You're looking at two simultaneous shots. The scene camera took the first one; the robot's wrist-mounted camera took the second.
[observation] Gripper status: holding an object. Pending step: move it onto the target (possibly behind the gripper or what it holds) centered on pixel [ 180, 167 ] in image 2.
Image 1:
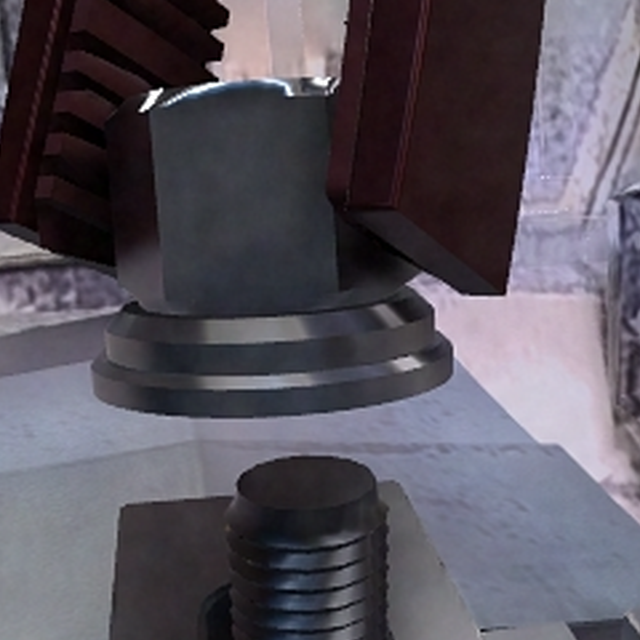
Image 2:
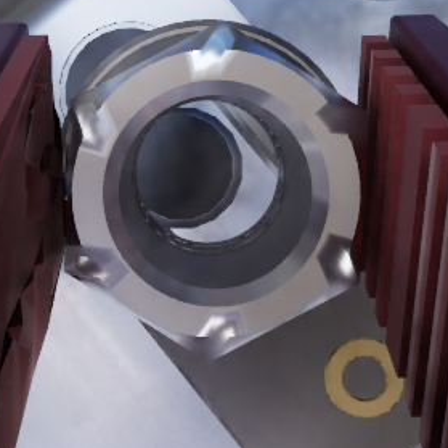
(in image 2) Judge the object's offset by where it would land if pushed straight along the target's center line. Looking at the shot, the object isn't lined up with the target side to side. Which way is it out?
Right

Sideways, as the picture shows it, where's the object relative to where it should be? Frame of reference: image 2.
Too far right

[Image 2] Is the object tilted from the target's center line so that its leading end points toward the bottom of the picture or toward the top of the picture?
Up

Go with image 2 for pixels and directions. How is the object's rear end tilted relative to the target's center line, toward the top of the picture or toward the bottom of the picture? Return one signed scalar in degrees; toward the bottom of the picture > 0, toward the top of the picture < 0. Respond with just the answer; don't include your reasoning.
5.2

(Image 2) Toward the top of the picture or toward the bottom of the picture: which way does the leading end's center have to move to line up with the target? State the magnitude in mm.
Up, 1 mm

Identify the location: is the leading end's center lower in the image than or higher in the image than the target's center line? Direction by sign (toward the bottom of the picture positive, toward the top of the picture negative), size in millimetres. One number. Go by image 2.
1

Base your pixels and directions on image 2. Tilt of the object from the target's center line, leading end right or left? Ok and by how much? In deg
Left, 3.2°
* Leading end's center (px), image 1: [273, 375]
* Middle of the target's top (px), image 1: [305, 480]
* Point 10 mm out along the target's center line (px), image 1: [301, 373]
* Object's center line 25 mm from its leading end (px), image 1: [253, 90]
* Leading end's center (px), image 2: [207, 171]
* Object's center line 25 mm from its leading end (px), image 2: [216, 193]
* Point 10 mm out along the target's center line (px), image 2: [174, 164]
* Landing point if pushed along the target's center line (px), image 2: [209, 173]
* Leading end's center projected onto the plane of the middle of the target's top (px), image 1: [278, 471]

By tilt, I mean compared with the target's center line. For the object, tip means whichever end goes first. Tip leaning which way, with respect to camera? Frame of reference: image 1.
Toward the camera.
